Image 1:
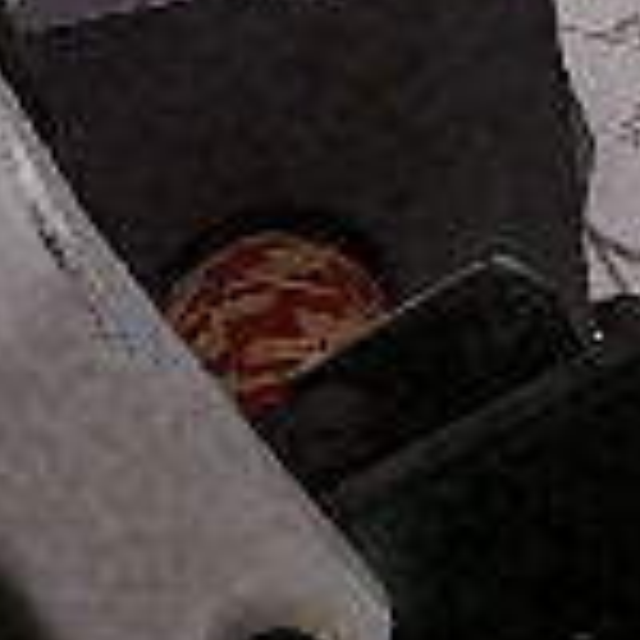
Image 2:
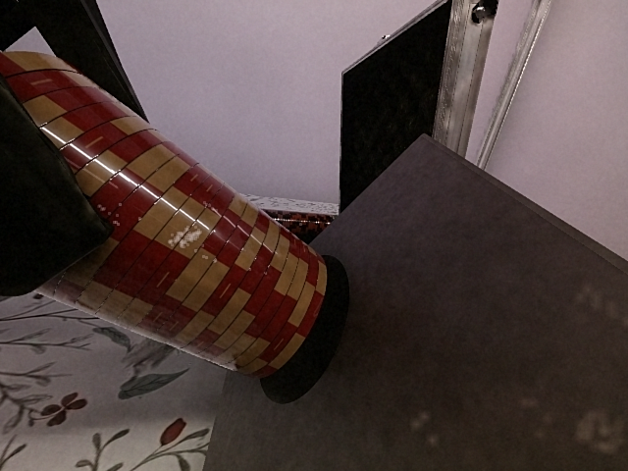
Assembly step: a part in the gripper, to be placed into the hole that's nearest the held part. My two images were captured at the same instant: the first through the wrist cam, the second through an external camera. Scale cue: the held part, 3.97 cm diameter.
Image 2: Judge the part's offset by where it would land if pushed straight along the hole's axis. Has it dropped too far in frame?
No
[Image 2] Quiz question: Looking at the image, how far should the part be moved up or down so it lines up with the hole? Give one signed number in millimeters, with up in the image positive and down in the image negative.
-1 mm
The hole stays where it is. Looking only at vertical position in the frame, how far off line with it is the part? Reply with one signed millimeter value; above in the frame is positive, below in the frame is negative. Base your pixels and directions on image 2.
+1 mm
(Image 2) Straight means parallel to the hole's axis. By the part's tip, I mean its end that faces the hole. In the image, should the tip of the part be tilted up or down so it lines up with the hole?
up
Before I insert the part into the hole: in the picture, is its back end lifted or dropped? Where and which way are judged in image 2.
Lifted
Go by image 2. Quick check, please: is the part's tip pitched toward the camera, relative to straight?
No
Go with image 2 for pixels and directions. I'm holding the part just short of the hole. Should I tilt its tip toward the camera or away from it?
Toward the camera.
